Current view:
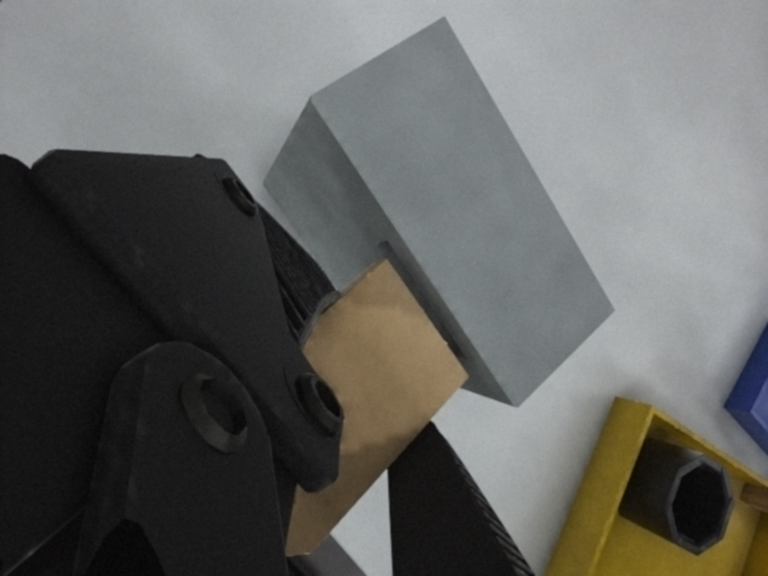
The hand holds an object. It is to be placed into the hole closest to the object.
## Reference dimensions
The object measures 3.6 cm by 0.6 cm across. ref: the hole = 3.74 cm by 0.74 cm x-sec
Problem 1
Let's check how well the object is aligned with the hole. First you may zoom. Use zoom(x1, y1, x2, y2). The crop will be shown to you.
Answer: zoom(290, 180, 550, 440)
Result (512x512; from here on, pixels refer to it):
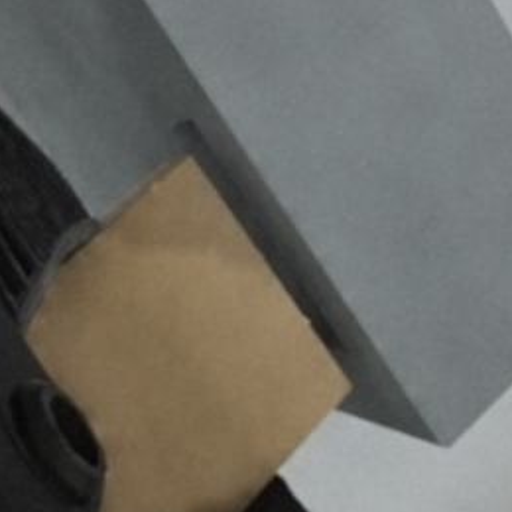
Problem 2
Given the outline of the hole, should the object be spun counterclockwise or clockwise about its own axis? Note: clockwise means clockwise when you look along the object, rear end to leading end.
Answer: counterclockwise
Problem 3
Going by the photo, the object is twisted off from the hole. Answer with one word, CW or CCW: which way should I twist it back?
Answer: CCW
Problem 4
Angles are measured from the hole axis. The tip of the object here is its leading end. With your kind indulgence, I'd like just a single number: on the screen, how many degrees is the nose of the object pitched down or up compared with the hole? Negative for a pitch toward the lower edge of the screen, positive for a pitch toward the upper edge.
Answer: +4°
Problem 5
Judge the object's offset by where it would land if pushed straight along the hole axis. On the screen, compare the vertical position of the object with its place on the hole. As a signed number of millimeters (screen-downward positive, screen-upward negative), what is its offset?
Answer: +3.7 mm
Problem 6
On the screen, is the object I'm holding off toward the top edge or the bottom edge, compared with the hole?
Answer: bottom
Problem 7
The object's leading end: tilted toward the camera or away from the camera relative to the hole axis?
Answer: away
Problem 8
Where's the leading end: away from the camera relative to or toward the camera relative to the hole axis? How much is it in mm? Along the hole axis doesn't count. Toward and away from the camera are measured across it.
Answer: toward, 6.7 mm
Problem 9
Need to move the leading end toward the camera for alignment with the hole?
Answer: no
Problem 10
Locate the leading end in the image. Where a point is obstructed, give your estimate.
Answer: (262, 274)
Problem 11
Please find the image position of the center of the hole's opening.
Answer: (260, 239)
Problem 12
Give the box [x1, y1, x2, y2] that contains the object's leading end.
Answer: [167, 153, 354, 387]
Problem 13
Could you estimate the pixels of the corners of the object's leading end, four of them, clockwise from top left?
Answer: (167, 159), (191, 153), (354, 387), (325, 382)
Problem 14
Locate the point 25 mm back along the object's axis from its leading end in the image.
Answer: (117, 416)
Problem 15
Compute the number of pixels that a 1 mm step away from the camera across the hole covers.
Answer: 2.6
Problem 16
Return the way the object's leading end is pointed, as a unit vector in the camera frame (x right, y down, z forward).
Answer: [0.68, -0.61, 0.41]
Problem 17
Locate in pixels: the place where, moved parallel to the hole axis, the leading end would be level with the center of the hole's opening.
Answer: (292, 249)
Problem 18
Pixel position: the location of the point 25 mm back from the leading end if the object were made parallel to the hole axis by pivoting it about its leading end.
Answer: (104, 408)
